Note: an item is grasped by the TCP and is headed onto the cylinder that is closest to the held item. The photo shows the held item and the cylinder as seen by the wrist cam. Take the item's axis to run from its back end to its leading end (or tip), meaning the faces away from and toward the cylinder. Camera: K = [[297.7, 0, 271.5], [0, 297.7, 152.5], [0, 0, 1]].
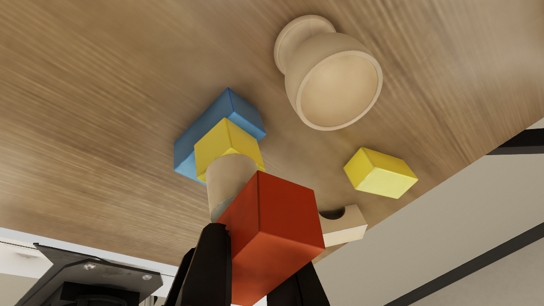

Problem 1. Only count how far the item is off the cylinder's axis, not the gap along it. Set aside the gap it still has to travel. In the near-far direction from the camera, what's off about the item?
It's too near the camera.
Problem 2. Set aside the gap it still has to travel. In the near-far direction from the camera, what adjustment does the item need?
Move it farther from the camera.
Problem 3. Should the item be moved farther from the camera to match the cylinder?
Yes
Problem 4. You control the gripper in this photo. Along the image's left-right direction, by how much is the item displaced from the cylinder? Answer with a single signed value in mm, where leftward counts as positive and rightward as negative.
-6 mm
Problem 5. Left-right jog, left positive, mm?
6 mm
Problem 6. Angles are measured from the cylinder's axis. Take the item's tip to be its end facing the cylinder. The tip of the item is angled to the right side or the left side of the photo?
It is angled to the right side.
